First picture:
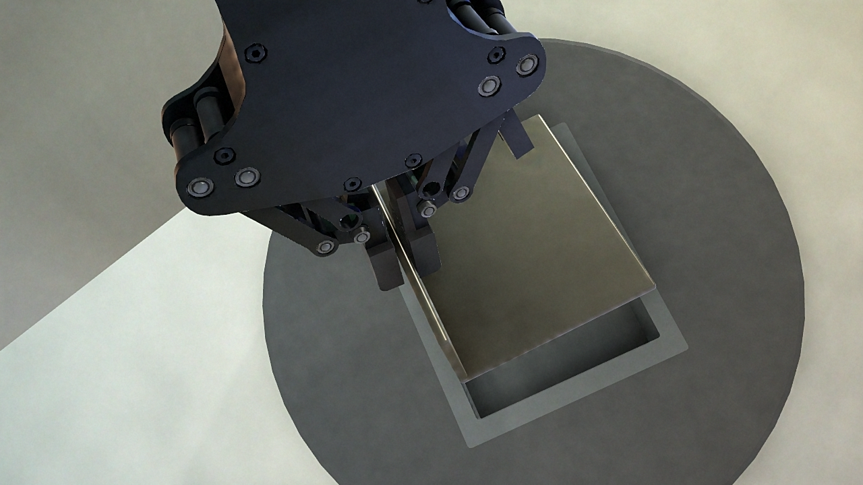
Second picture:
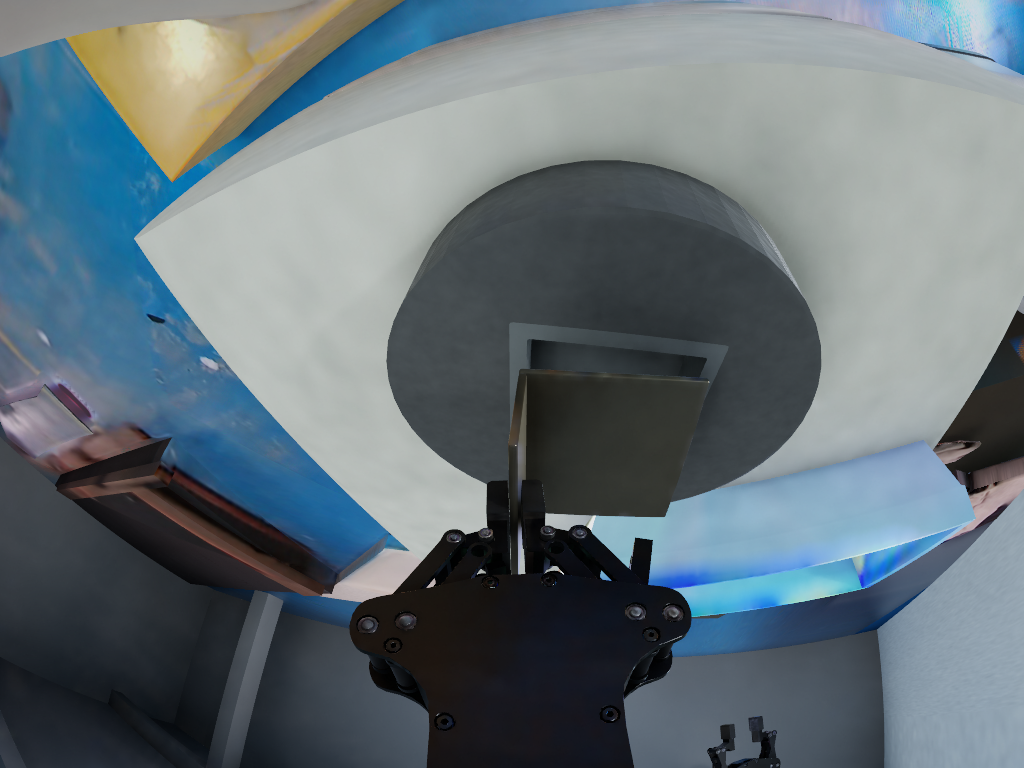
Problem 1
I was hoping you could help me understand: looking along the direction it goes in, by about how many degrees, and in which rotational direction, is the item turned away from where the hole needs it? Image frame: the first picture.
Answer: 2° counterclockwise
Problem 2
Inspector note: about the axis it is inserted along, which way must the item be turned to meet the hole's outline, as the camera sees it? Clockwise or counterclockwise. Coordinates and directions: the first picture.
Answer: clockwise
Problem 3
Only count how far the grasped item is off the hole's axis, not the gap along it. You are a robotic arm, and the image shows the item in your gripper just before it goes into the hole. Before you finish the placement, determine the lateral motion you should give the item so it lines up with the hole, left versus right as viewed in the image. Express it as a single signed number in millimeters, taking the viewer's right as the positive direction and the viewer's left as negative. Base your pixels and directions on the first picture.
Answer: +4.7 mm
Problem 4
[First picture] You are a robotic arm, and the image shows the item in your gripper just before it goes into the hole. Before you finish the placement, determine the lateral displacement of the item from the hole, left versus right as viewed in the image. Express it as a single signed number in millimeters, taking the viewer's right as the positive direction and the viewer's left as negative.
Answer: -4.7 mm
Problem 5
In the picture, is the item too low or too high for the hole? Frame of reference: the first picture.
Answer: It's too high in the picture.
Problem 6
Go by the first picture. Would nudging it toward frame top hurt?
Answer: Yes
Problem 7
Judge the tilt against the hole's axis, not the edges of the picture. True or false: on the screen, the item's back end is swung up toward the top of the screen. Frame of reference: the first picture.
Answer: True
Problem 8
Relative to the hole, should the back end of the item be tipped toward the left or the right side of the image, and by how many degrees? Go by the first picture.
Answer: Toward the right side, 3 degrees
